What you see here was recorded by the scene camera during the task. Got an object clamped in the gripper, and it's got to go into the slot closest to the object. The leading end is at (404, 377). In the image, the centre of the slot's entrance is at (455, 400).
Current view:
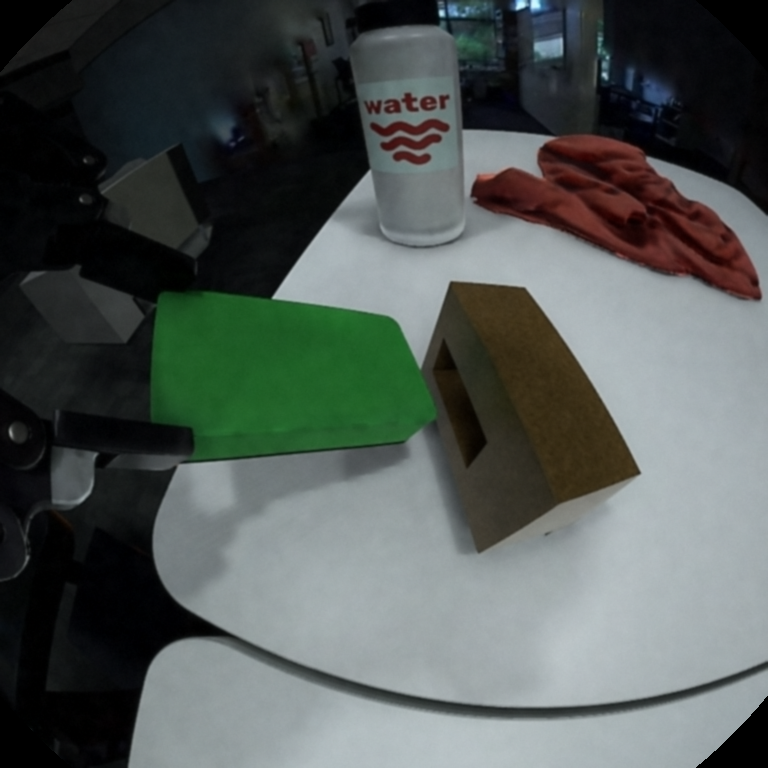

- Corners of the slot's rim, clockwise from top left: (443, 336), (487, 442), (466, 469), (431, 369)
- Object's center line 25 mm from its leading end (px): (357, 376)
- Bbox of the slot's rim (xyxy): [431, 336, 487, 469]
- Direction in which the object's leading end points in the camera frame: [0.79, 0.01, 0.61]
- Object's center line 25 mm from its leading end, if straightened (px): (349, 380)
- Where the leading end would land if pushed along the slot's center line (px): (442, 375)
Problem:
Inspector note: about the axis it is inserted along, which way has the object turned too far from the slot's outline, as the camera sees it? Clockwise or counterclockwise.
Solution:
clockwise
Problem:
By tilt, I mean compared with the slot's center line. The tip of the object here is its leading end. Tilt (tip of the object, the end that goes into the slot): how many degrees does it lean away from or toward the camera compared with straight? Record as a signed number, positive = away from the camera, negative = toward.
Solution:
24°
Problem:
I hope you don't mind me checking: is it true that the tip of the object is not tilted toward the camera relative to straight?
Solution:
Yes
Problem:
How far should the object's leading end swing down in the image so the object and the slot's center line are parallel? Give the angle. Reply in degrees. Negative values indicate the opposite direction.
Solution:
-3
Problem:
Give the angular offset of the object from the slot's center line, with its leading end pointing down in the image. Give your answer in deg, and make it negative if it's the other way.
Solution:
3
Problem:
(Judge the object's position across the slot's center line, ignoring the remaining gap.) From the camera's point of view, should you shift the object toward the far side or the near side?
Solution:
The near side
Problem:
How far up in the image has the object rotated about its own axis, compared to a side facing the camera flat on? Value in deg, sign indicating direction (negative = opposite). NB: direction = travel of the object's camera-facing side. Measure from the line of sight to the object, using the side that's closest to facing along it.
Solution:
35
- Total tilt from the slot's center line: 24°
